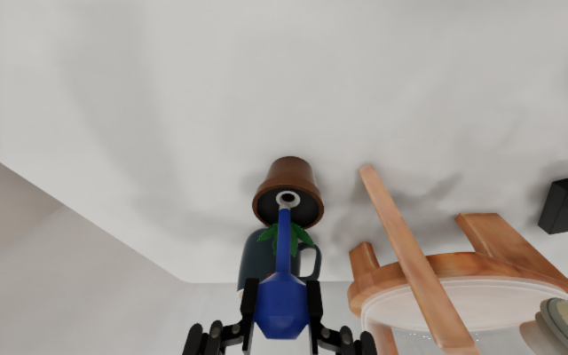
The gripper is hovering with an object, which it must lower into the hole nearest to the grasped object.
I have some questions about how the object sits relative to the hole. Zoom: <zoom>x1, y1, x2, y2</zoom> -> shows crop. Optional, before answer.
<zoom>220, 180, 320, 280</zoom>
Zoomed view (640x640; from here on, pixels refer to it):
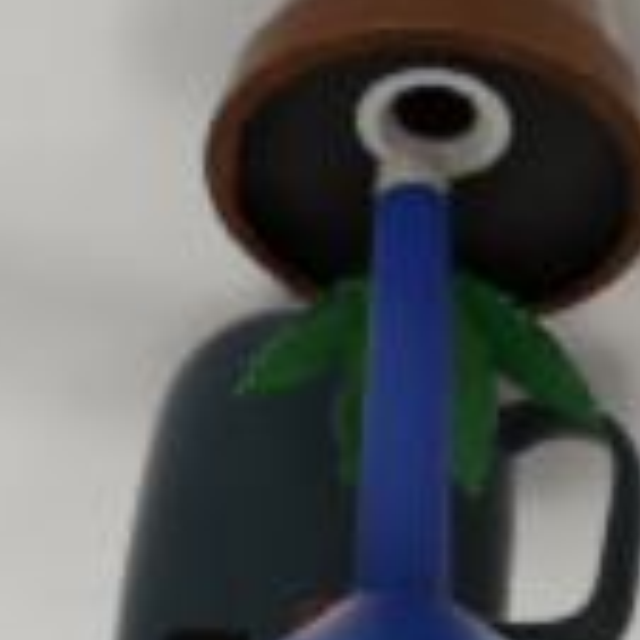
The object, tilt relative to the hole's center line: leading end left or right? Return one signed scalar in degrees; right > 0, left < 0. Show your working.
Leading end at (413, 162)
50 mm back along its center line: (403, 530)
If it were straight, that would be at (375, 513)
The difference has a component of 29.8 px right
At about 9.07 px/mm, that's 29.8 / 9.07 = 3.3 mm
Its rear end leans asin(3.3 / 50) = 4° that way, so its leading end points left
So: -4
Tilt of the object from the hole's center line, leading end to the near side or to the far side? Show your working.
Leading end at (413, 162)
50 mm back along its center line: (403, 530)
If it were straight, that would be at (375, 513)
The difference has a component of 16.7 px to the far side
At about 4.21 px/mm, that's 16.7 / 4.21 = 4.0 mm
Its rear end leans asin(4.0 / 50) = 5° that way, so its leading end points to the near side
So: Near side
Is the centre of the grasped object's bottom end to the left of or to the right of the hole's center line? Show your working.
Leading end at (413, 162), hole at (433, 125)
Gap along the axis ≈ 2.8 mm
Pushed straight in, it lands at (415, 147)
Its miss has a component of 15.6 px left
Scale that way ≈ 6.95 px/mm
Offset = 15.6 / 6.95 = 2.2 mm
So: Left
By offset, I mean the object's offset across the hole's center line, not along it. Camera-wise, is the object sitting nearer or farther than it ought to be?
farther
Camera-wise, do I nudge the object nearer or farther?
nearer
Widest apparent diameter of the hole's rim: 106 px
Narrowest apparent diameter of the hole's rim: 73 px
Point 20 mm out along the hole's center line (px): (422, 240)
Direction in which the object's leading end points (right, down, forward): [0.03, -0.70, 0.71]
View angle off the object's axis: 54°
